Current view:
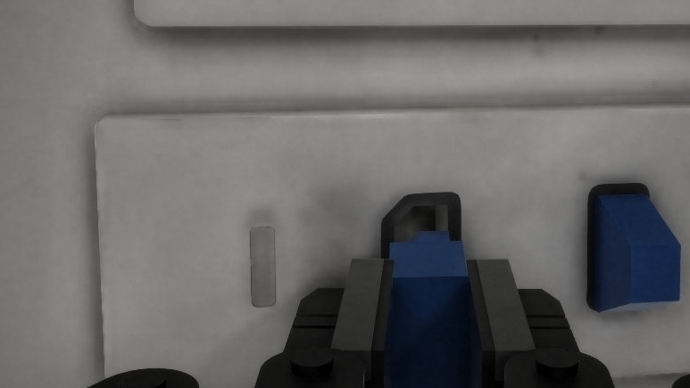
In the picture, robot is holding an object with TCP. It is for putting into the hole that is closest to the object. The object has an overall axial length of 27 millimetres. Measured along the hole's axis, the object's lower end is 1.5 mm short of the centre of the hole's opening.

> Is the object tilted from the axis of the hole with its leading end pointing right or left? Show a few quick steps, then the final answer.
Leading end at (426, 279)
20 mm back along its center line: (428, 323)
If it were straight, that would be at (450, 311)
The difference has a component of 21.4 px left
At about 6.27 px/mm, that's 21.4 / 6.27 = 3.4 mm
Its back end leans asin(3.4 / 20) = 10° that way, so its leading end points right
So: Right
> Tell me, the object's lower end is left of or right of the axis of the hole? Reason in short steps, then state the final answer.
Leading end at (426, 279), hole at (421, 257)
Gap along the axis ≈ 1.5 mm
Pushed straight in, it lands at (425, 277)
Its miss has a component of 3.7 px right
Scale that way ≈ 5.55 px/mm
Offset = 3.7 / 5.55 = 0.7 mm
So: Right
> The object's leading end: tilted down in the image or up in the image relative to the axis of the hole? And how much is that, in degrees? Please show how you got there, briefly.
Leading end at (426, 279)
20 mm back along its center line: (428, 323)
If it were straight, that would be at (450, 311)
The difference has a component of 11.9 px down in the image
At about 6.19 px/mm, that's 11.9 / 6.19 = 1.9 mm
Its back end leans asin(1.9 / 20) = 5° that way, so its leading end points up in the image
So: 5 deg up
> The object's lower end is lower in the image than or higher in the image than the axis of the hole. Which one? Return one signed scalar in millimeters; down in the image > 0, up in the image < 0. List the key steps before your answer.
Leading end at (426, 279), hole at (421, 257)
Gap along the axis ≈ 1.5 mm
Pushed straight in, it lands at (425, 277)
Its miss has a component of 19.9 px down in the image
Scale that way ≈ 5.51 px/mm
Offset = 19.9 / 5.51 = 3.6 mm
So: 3.6
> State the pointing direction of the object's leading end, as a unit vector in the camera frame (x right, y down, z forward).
[-0.01, -0.22, 0.98]
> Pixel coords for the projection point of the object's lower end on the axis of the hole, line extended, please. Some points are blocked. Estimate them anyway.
(423, 259)
